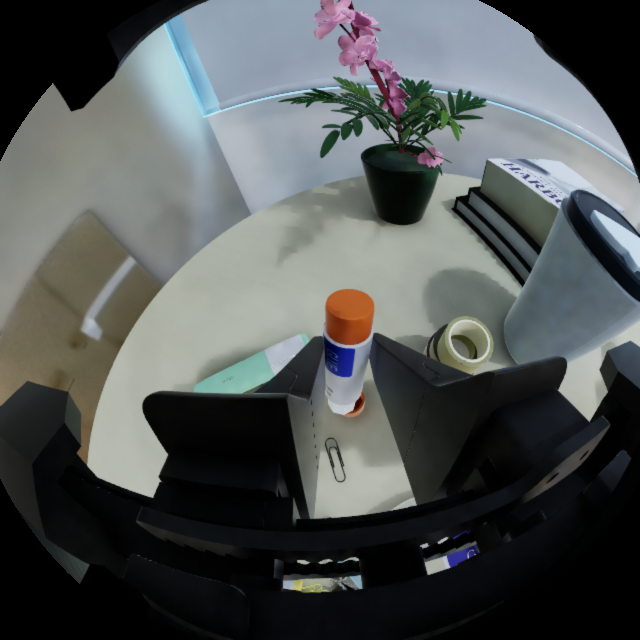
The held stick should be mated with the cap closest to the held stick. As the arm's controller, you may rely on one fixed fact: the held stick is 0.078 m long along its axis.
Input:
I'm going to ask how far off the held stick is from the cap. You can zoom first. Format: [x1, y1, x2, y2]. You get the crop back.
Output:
[300, 320, 410, 430]
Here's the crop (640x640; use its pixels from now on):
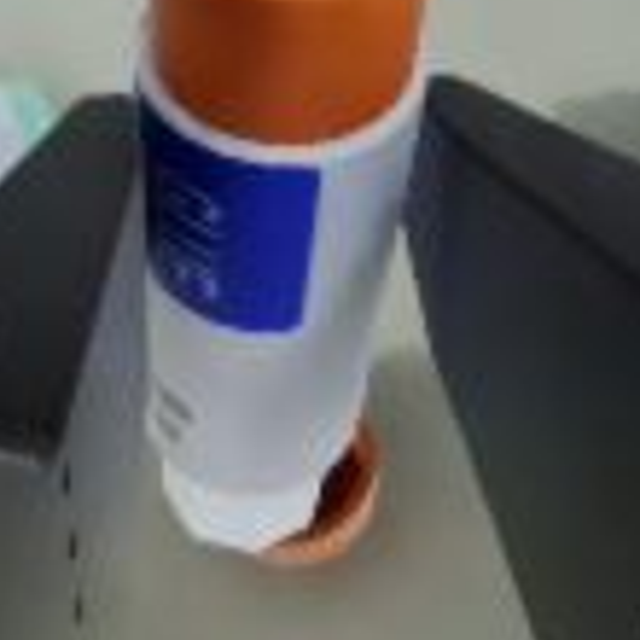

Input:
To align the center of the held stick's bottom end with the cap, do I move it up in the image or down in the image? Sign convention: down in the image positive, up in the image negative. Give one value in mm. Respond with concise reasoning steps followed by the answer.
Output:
Bottom at [243, 479], cap at [285, 457]
Gap along the axis ≈ 19.4 mm
Pushed straight in, it lands at [257, 511]
Its miss has a component of 52.2 px down in the image
Scale that way ≈ 8.21 px/mm
Offset = 52.2 / 8.21 = 6.4 mm
So: -6.4

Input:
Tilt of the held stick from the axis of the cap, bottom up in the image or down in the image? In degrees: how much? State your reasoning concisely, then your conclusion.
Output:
Bottom at [243, 479]
50 mm back along its center line: [271, 182]
If it were straight, that would be at [185, 346]
The difference has a component of 168.5 px up in the image
At about 12.66 px/mm, that's 168.5 / 12.66 = 13.3 mm
Its top leans asin(13.3 / 50) = 15° that way, so its bottom points down in the image
So: down, 15°

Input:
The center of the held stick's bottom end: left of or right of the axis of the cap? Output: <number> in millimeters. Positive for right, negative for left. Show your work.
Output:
Bottom at [243, 479], cap at [285, 457]
Gap along the axis ≈ 19.4 mm
Pushed straight in, it lands at [257, 511]
Its miss has a component of 29.8 px left
Scale that way ≈ 8.51 px/mm
Offset = 29.8 / 8.51 = 3.5 mm
So: -3.5

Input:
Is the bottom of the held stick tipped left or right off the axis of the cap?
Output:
left

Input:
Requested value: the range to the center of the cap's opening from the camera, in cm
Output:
17.2 cm

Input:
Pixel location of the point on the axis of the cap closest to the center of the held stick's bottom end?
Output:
[275, 419]
